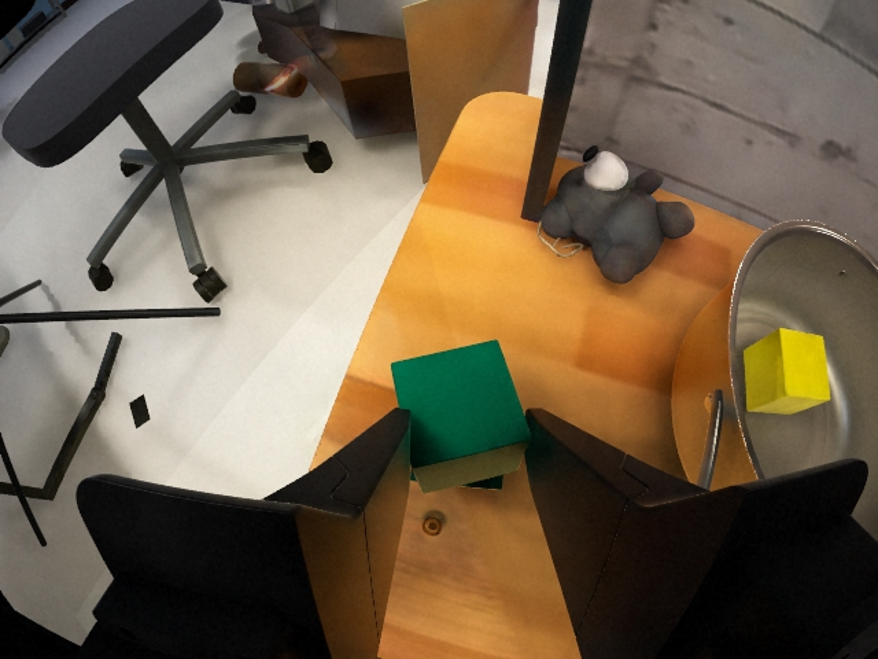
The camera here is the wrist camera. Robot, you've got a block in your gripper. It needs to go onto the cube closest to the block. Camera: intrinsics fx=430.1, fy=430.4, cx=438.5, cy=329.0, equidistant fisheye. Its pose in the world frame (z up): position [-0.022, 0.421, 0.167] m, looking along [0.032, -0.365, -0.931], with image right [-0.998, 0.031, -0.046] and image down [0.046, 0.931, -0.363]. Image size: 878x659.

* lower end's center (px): (458, 438)
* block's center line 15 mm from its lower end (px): (458, 420)
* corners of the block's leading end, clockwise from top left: (403, 407), (491, 386), (518, 470), (422, 494)
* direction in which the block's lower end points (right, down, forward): [0.05, 0.56, 0.83]
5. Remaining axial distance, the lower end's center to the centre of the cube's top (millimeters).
Can't tell exactly when looking along the axis: roughly 1 to 16 mm. A side view would settle it.
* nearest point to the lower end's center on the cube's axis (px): (460, 438)
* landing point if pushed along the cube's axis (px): (458, 440)
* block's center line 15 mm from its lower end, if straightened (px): (458, 432)
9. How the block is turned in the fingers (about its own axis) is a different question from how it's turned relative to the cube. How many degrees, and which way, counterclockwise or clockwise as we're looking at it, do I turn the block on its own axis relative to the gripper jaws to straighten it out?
13 degrees clockwise
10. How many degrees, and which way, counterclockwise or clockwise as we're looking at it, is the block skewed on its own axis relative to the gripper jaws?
13 degrees counterclockwise
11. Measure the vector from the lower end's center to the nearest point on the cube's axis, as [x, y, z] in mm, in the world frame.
[-0.5, -0.1, 0.0]
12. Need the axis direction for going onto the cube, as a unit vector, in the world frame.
[0.00, 0.00, -1.00]
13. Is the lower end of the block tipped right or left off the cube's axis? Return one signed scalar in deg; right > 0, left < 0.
0
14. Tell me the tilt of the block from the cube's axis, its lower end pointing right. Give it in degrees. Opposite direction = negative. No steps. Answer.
0
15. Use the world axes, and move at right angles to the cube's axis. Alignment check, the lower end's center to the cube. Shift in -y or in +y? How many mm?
0.1 mm -y
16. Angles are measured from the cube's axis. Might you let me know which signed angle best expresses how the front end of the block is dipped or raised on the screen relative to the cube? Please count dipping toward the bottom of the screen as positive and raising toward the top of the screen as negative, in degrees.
+13°
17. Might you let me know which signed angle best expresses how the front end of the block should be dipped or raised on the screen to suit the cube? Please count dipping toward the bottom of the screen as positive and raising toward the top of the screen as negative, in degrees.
-13°
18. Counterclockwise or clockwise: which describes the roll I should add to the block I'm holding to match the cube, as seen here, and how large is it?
Clockwise, 20°.
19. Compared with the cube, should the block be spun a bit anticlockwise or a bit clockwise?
clockwise
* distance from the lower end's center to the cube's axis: 0.5 mm
